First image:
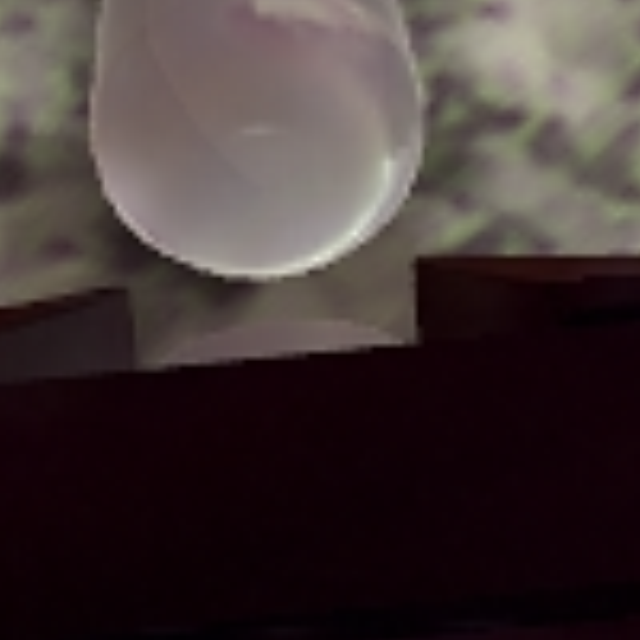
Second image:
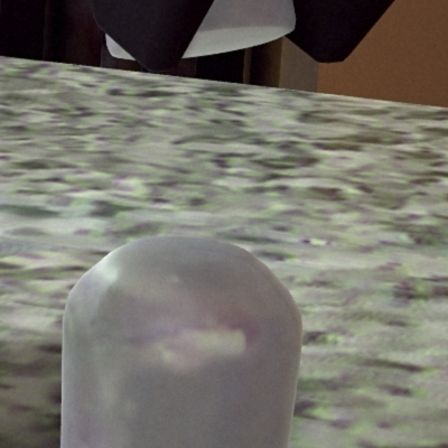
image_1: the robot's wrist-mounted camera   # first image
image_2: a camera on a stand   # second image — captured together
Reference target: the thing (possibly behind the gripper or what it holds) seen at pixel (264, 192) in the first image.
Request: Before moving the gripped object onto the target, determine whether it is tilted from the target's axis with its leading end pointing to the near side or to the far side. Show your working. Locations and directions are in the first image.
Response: If it were straight, the gripped object would be seen about 40° from end-on
It's seen about 62° from end-on
Its tail end leans 62 - 40 = 22° to the far side, so its leading end points to the near side
Final answer: near side
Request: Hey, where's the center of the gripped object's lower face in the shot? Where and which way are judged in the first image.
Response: (282, 389)
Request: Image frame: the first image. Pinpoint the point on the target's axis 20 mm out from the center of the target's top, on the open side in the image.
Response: (277, 344)
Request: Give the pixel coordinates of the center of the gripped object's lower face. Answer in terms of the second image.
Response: (202, 44)
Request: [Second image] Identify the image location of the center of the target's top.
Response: (188, 248)
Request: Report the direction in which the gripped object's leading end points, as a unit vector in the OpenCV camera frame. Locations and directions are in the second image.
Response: [0.13, 0.99, -0.10]
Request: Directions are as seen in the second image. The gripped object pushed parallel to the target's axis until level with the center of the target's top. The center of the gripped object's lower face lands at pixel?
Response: (188, 248)
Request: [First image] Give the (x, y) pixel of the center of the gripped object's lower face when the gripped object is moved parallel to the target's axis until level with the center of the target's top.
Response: (265, 190)
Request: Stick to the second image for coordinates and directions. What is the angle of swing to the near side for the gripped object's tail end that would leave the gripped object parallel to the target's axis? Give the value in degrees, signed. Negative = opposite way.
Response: 18
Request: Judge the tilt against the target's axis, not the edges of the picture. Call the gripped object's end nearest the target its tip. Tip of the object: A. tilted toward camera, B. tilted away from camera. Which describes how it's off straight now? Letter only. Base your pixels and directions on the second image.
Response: A
